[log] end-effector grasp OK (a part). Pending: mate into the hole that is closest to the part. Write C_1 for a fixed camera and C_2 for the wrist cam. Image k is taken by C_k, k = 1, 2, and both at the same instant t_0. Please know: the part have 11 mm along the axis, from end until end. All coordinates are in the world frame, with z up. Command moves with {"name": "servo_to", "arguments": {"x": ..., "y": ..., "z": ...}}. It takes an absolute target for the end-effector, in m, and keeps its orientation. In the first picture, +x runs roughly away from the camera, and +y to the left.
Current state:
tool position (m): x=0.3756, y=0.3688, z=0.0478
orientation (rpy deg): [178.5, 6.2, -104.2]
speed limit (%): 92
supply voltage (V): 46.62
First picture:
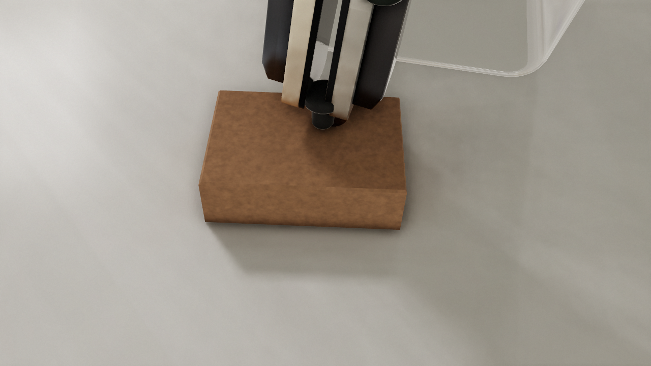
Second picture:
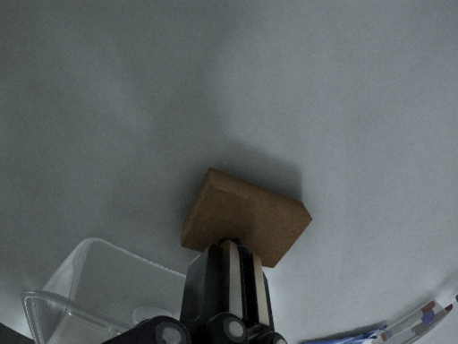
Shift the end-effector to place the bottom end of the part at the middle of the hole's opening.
{"name": "servo_to", "arguments": {"x": 0.3795, "y": 0.3663, "z": 0.0472}}
